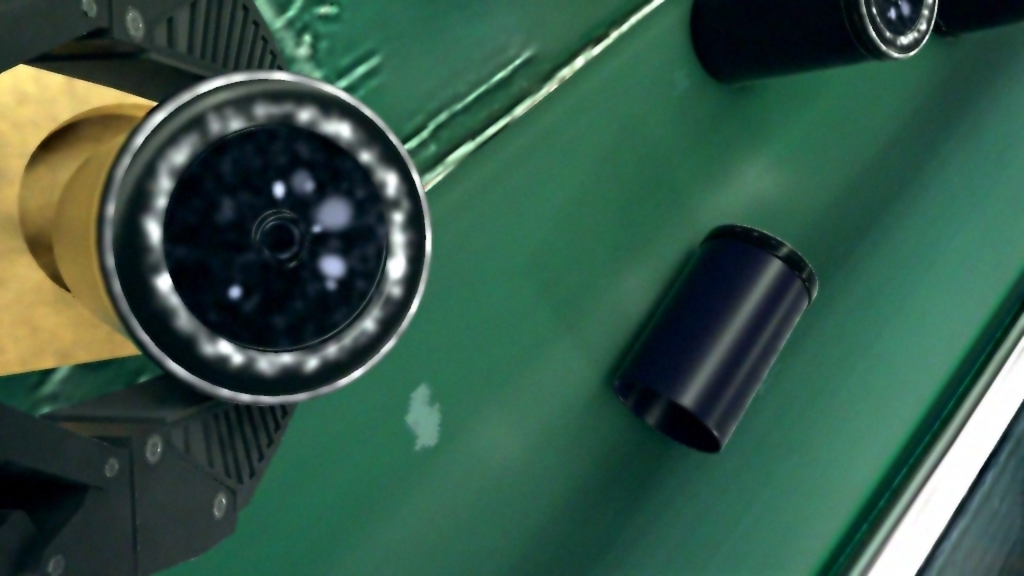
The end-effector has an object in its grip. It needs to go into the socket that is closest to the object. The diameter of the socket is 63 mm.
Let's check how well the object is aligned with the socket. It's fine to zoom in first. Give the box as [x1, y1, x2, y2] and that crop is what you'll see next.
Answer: [0, 0, 470, 470]
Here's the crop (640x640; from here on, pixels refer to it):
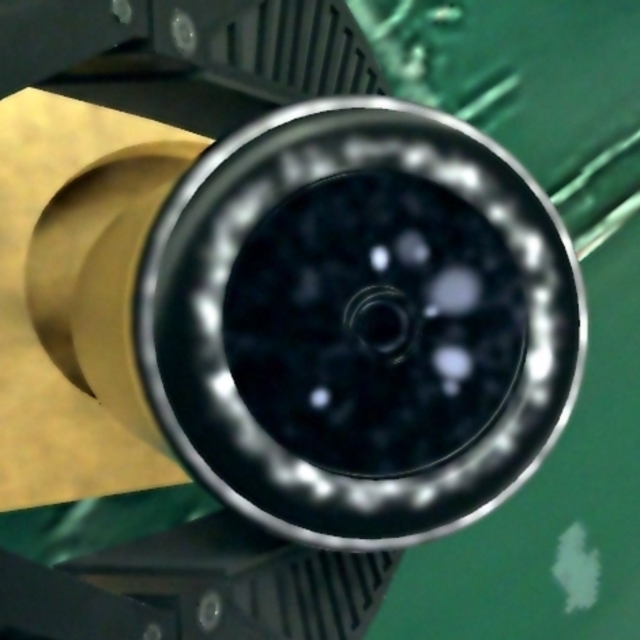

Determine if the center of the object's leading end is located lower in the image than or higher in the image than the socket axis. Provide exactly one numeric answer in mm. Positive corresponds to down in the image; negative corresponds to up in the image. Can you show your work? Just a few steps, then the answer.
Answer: Leading end at [235, 322], socket at [192, 286]
Gap along the axis ≈ 15.4 mm
Pushed straight in, it lands at [221, 321]
Its miss has a component of 35.5 px down in the image
Scale that way ≈ 4.51 px/mm
Offset = 35.5 / 4.51 = 7.9 mm
=> 7.9

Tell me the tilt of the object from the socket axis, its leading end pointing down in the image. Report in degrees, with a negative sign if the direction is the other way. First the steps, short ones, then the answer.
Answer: Leading end at [235, 322]
50 mm back along its center line: [297, 324]
If it were straight, that would be at [294, 327]
The difference has a component of 3.4 px up in the image
At about 5.74 px/mm, that's 3.4 / 5.74 = 0.6 mm
Its tail end leans asin(0.6 / 50) = 1° that way, so its leading end points down in the image
=> 1

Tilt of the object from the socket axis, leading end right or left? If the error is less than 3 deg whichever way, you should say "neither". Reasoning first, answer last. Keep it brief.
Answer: Leading end at [235, 322]
50 mm back along its center line: [297, 324]
If it were straight, that would be at [294, 327]
The difference has a component of 3.6 px right
At about 5.93 px/mm, that's 3.6 / 5.93 = 0.6 mm
Its tail end leans asin(0.6 / 50) = 1° that way, so its leading end points left
=> neither
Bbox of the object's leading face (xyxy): [70, 177, 377, 464]
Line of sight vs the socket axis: 9 deg
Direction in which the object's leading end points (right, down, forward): [-0.57, -0.06, 0.82]
